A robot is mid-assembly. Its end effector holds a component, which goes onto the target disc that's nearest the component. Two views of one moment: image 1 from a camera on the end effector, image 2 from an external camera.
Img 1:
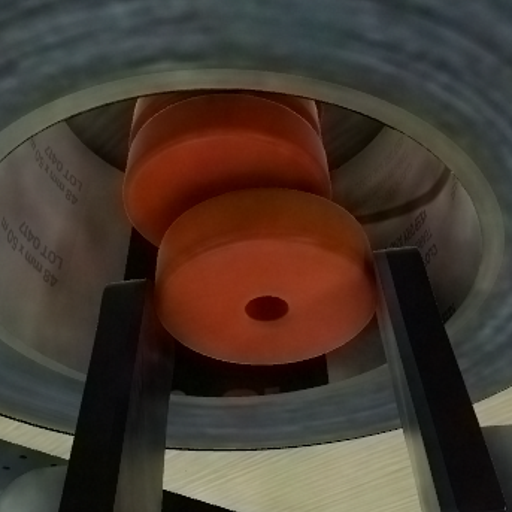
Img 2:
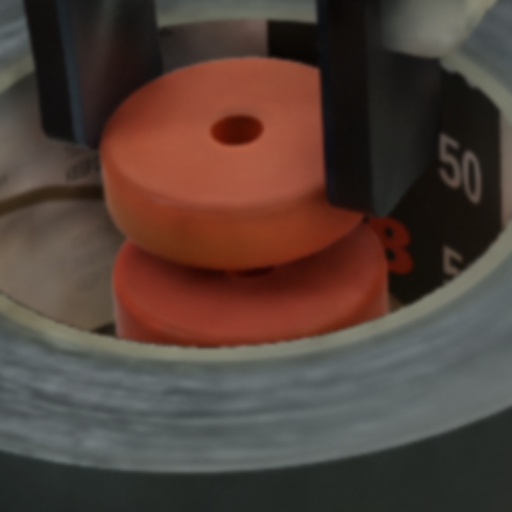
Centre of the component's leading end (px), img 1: [263, 255]
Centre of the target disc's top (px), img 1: [227, 207]
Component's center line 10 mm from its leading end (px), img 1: [266, 307]
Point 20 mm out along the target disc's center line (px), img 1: [226, 315]
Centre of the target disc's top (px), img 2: [248, 261]
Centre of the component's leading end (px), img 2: [242, 192]
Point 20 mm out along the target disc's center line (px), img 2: [241, 137]
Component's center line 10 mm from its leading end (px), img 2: [236, 131]
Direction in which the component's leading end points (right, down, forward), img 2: [0.06, 0.79, 0.61]
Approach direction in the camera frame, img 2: [0.03, 0.80, 0.59]
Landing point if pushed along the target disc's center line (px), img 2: [244, 220]
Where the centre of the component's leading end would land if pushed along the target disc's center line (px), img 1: [262, 233]

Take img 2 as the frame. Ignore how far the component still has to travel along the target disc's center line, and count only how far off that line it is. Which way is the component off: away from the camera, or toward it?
away

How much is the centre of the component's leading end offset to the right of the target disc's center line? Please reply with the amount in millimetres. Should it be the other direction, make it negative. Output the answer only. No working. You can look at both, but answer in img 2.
-0.3

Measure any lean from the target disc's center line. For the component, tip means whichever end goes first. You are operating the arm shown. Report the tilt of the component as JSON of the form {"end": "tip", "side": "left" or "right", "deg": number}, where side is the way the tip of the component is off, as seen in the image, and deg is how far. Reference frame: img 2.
{"end": "tip", "side": "right", "deg": 2}

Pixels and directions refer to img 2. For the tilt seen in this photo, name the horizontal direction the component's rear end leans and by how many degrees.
Left, 2°

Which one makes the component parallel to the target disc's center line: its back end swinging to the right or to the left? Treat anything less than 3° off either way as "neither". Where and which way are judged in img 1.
neither
